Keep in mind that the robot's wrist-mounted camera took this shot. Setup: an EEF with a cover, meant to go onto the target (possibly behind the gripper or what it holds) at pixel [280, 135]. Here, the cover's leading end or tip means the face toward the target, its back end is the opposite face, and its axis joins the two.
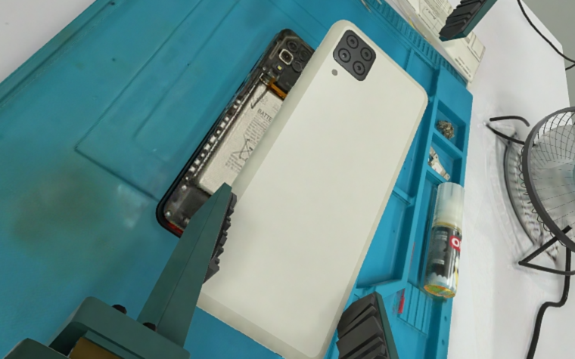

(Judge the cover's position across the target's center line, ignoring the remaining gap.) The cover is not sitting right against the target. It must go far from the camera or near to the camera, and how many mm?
Far from the camera, by 13.5 mm.
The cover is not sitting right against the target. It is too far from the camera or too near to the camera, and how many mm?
Too near to the camera, by 13.5 mm.
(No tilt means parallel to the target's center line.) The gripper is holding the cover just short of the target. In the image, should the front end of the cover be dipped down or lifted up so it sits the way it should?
down
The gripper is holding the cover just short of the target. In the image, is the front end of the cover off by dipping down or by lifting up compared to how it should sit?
up
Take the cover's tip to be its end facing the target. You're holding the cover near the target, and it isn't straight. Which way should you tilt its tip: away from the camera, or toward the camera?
toward
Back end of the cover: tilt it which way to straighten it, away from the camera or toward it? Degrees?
Away from the camera, 9.3°
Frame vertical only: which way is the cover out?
Toward the bottom
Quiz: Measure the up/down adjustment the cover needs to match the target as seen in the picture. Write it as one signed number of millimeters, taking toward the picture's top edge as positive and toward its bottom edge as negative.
+28.9 mm
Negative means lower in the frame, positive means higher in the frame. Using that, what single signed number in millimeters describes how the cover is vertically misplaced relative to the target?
-28.9 mm
